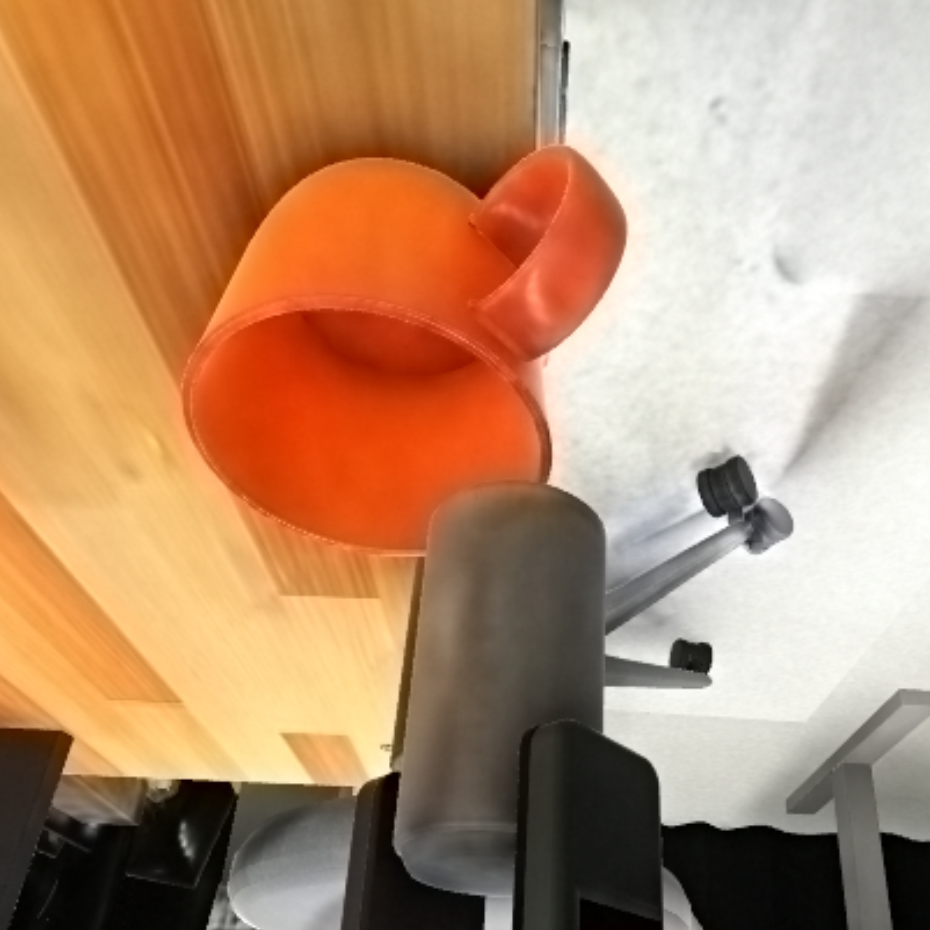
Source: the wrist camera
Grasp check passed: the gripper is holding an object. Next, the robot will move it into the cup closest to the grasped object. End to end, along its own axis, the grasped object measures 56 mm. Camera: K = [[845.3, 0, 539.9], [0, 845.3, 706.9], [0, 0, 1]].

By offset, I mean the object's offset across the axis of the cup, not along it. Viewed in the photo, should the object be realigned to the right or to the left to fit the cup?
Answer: Left
